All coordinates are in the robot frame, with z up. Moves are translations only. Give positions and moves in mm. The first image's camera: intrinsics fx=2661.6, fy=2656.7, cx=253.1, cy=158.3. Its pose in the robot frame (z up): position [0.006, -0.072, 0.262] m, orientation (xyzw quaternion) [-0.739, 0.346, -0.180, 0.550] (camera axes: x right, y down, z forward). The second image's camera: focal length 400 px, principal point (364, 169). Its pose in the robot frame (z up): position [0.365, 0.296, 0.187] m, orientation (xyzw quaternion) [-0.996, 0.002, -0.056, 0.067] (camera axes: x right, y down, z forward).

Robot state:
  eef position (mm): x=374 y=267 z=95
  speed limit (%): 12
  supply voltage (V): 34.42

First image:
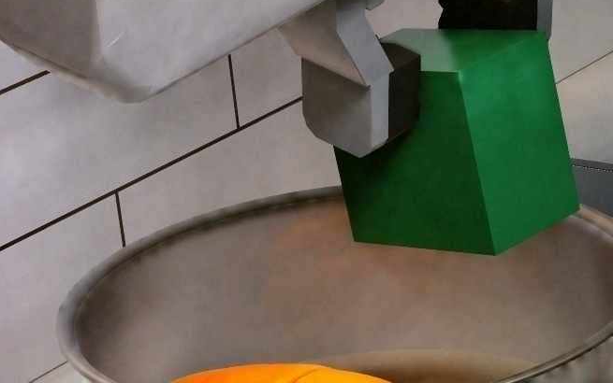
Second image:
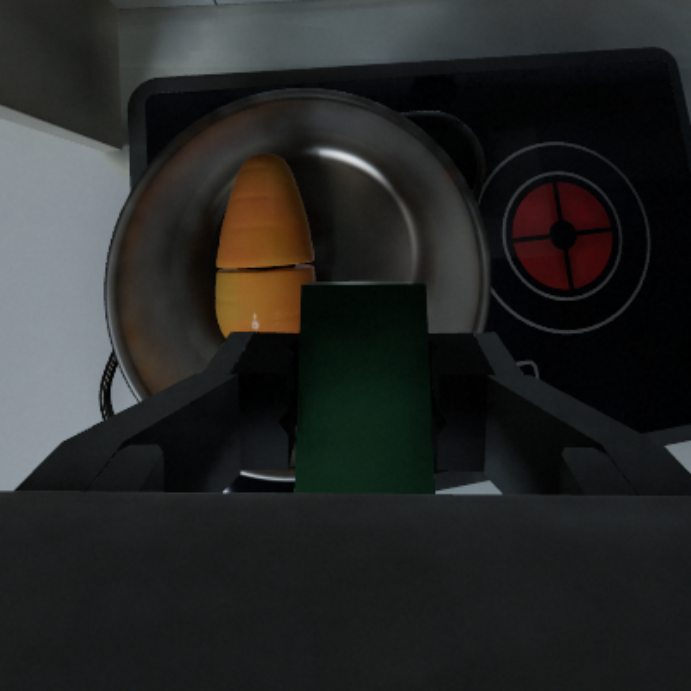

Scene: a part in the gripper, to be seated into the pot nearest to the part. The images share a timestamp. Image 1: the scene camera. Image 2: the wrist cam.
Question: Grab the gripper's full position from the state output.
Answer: x=374 y=267 z=95
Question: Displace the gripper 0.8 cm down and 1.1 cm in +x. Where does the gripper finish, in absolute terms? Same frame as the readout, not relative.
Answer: x=385 y=267 z=87
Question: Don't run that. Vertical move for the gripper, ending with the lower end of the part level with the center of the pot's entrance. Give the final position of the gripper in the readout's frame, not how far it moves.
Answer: x=374 y=267 z=83
